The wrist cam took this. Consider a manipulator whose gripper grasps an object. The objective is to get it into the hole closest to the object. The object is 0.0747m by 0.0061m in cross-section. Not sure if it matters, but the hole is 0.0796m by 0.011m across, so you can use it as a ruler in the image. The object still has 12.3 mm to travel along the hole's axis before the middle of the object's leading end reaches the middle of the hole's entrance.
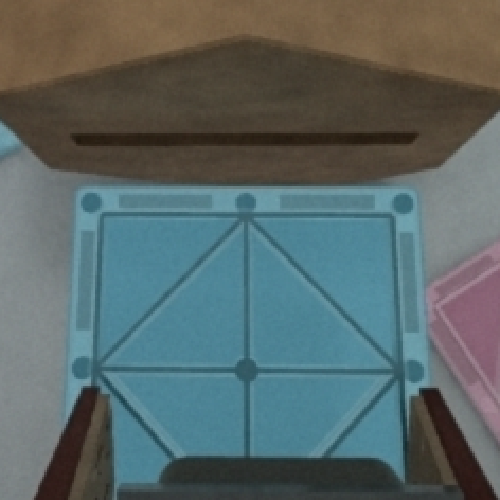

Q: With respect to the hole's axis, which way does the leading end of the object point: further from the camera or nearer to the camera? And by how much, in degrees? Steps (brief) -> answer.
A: If it were straight, the object would be seen about 78° from end-on
It's seen about 83° from end-on
Its rear end leans 83 - 78 = 5° further from the camera, so its leading end points nearer to the camera
Answer: Nearer, 5°
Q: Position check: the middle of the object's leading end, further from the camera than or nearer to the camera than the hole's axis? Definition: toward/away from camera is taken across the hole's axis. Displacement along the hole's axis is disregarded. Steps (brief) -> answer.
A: Leading end at (245, 187), hole at (243, 139)
Gap along the axis ≈ 12.3 mm
Pushed straight in, it lands at (245, 133)
Its miss has a component of 6.1 px nearer to the camera
Scale that way ≈ 1.17 px/mm
Offset = 6.1 / 1.17 = 5.2 mm
Answer: Nearer
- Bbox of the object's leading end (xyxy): [77, 185, 416, 189]
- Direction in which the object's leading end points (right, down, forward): [0.01, -0.96, 0.27]
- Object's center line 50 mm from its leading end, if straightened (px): (248, 438)
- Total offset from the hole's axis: 5.2 mm
